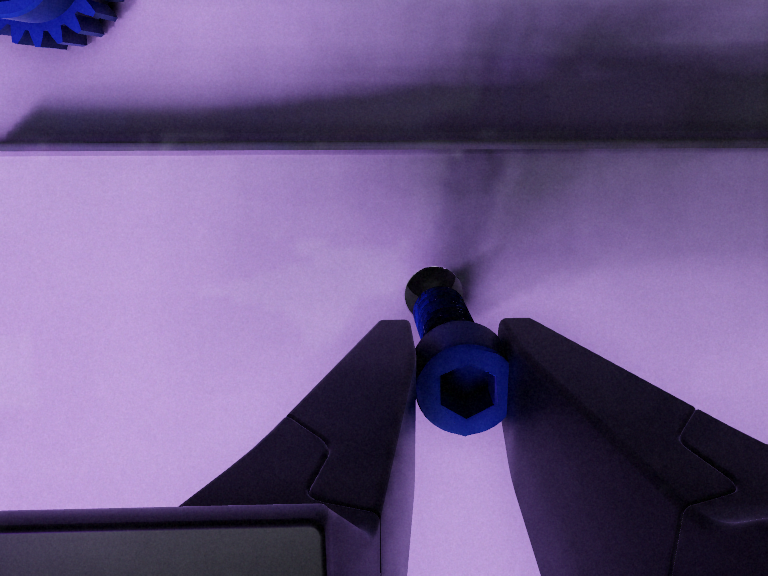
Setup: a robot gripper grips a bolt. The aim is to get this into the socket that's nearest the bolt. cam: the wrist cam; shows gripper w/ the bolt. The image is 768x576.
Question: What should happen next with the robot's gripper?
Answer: Swing the bolt's tail end 5° toward the camera, pivoting on its leading end. Shift the bolt 2.2 mm toward the camera. Then guide it straight in.

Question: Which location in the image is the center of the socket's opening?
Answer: (434, 295)

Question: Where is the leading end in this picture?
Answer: (439, 309)

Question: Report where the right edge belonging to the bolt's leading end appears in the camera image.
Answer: (465, 304)

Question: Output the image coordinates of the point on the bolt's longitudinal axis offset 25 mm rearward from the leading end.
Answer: (455, 380)

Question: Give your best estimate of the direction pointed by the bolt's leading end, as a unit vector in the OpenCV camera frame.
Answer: [-0.02, -0.33, 0.94]

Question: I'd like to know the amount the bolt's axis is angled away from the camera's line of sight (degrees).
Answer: 22°

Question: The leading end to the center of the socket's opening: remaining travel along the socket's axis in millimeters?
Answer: 1.2 mm

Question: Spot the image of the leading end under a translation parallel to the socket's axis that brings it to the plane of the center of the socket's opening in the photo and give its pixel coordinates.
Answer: (438, 307)
